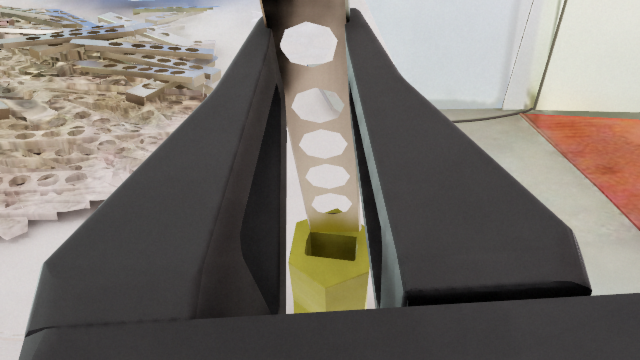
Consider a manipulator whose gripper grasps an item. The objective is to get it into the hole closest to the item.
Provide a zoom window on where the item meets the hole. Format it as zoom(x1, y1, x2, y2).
zoom(220, 100, 460, 340)
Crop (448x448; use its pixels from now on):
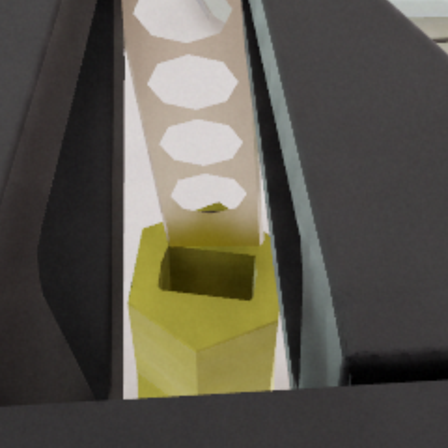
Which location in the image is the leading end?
[216, 229]
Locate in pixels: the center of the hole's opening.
[208, 272]
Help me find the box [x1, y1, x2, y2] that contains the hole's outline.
[156, 244, 258, 301]
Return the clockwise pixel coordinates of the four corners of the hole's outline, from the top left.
[164, 244], [258, 255], [253, 301], [156, 289]
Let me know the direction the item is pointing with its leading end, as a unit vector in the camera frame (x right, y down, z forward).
[0.09, 0.57, 0.82]
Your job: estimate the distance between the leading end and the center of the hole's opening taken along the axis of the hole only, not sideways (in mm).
9.7 mm
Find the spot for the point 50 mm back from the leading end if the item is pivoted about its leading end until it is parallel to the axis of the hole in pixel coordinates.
[218, 46]
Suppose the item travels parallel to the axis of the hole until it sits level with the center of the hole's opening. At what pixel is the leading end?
[215, 256]
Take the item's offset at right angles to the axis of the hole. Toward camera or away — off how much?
3.5 mm away from the camera.
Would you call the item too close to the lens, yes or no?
No
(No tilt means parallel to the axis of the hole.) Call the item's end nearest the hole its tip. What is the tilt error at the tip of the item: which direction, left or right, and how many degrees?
Right, 4.1°
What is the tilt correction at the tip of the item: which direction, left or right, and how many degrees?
Left, 4.1°
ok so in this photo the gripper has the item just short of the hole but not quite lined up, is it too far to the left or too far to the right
too far to the right
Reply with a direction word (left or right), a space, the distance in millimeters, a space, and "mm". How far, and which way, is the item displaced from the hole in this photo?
right 1.4 mm
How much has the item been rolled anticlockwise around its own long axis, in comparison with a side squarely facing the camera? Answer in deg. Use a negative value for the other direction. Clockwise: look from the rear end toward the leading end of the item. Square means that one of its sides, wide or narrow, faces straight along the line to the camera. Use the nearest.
-7.1
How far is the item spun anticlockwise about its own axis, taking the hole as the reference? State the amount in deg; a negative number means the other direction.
6.4
